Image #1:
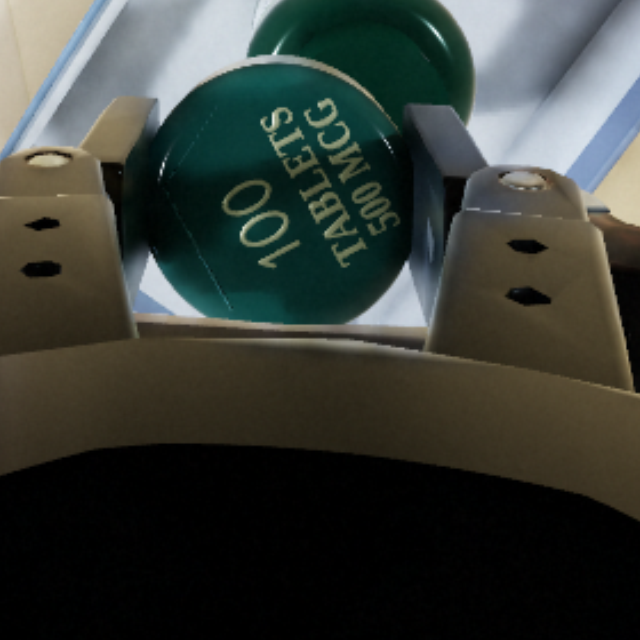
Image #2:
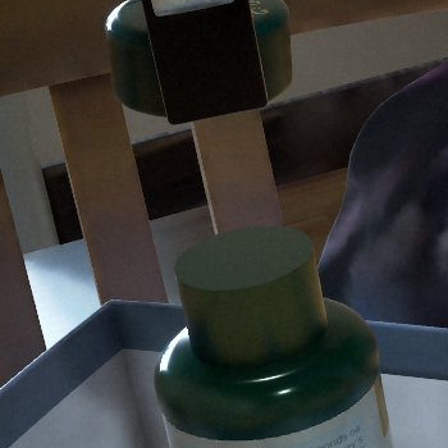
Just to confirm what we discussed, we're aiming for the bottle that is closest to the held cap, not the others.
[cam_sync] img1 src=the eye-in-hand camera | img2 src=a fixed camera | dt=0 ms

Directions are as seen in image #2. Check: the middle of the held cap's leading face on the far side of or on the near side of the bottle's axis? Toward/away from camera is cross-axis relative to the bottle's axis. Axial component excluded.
far side
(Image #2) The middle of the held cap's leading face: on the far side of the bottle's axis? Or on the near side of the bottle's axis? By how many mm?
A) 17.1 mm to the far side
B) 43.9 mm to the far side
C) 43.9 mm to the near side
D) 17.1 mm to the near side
A
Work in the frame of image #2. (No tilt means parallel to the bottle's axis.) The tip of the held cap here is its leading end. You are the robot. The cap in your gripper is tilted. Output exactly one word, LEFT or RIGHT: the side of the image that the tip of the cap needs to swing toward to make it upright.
RIGHT
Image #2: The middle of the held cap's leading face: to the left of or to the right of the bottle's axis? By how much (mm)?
left, 1.1 mm
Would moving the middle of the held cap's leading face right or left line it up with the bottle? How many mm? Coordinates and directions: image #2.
right, 1.1 mm
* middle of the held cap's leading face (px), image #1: (278, 177)
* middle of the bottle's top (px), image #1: (368, 115)
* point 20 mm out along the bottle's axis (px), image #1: (378, 145)
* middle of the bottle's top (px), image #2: (243, 257)
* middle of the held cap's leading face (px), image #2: (203, 86)
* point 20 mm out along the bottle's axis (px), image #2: (226, 175)
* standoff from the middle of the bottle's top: 34.7 mm
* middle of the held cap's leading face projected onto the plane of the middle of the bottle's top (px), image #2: (232, 226)
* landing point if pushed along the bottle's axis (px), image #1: (279, 121)
